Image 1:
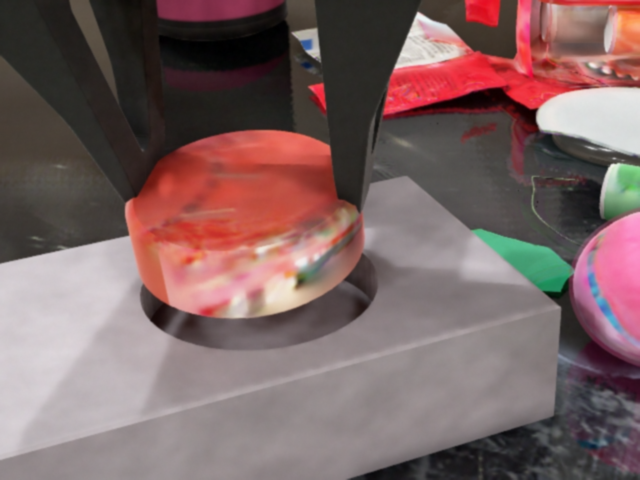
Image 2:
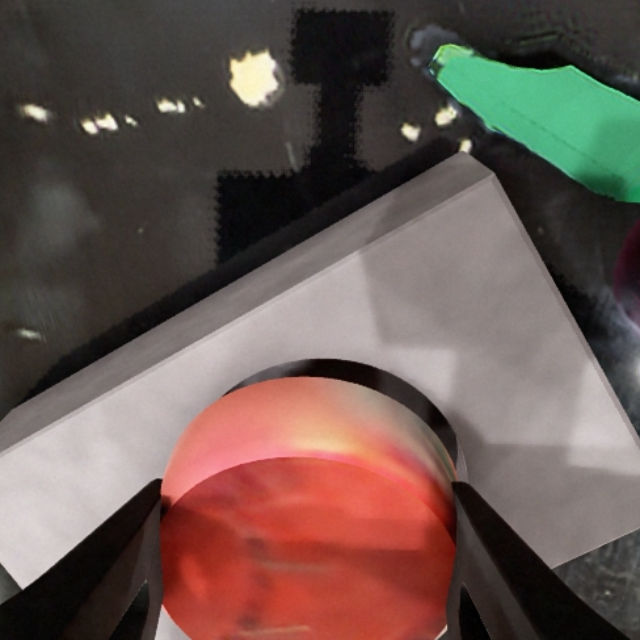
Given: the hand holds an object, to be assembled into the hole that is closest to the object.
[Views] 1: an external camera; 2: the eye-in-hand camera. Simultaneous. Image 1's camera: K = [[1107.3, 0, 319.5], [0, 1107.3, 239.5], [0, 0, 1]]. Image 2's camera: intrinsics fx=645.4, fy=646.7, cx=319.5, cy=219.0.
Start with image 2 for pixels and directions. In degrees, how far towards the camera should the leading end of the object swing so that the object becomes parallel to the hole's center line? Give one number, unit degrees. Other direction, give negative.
-8

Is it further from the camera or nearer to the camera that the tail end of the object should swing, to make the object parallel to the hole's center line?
nearer

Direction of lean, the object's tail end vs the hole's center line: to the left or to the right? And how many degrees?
left, 1°

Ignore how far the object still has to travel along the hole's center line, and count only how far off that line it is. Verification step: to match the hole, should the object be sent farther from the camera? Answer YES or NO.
YES

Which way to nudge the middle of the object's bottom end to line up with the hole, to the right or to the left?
right

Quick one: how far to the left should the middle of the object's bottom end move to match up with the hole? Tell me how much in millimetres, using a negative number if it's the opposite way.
-2.4

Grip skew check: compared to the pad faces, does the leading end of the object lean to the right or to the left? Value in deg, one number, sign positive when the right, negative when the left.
+1

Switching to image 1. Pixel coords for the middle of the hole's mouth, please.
(259, 283)

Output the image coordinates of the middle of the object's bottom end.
(251, 251)

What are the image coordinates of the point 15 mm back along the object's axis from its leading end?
(243, 197)

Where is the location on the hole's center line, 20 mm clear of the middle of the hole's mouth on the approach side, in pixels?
(253, 205)

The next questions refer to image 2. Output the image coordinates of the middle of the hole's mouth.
(325, 489)

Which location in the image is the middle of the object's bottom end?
(311, 491)

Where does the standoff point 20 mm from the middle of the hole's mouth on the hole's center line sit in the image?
(322, 568)

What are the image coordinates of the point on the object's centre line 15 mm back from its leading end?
(305, 563)

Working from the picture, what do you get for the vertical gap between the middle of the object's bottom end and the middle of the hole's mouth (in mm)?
6.2 mm

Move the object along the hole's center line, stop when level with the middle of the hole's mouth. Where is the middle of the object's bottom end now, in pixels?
(313, 470)

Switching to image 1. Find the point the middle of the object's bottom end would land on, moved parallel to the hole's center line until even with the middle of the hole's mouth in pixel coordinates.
(253, 274)
